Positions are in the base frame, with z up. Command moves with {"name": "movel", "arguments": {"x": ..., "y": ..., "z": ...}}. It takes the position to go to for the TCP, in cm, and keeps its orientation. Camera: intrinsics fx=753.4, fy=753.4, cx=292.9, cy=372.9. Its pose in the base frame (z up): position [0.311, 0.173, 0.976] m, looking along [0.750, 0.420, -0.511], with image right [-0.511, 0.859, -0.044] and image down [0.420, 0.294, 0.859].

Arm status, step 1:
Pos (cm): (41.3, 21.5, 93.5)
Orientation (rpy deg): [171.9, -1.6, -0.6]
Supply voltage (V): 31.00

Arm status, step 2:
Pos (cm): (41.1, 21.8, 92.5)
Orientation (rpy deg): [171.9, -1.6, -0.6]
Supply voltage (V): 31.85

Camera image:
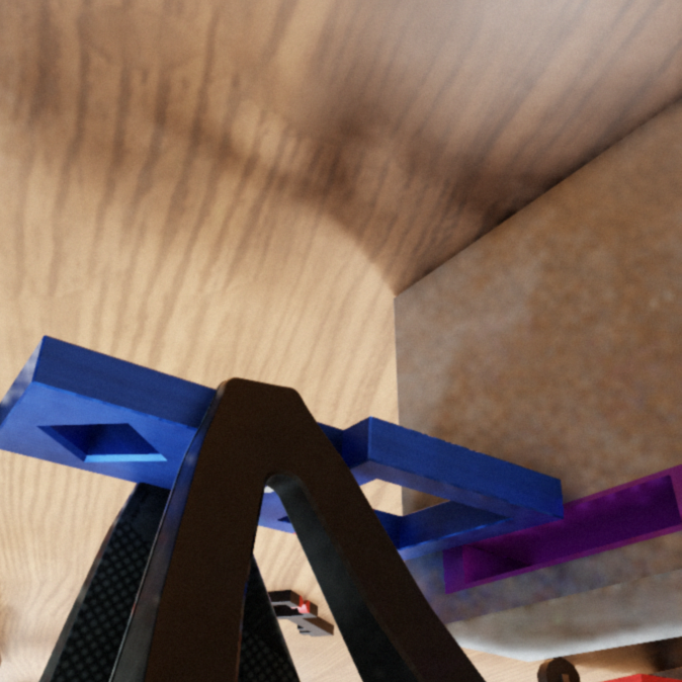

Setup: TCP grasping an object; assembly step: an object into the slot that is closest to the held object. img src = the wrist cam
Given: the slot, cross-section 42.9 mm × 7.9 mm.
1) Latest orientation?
[171.9, -1.6, -0.6]

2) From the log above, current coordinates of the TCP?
(41.1, 21.8, 92.5)

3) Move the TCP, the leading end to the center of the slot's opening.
{"name": "movel", "arguments": {"x": 39.5, "y": 22.1, "z": 93.1}}
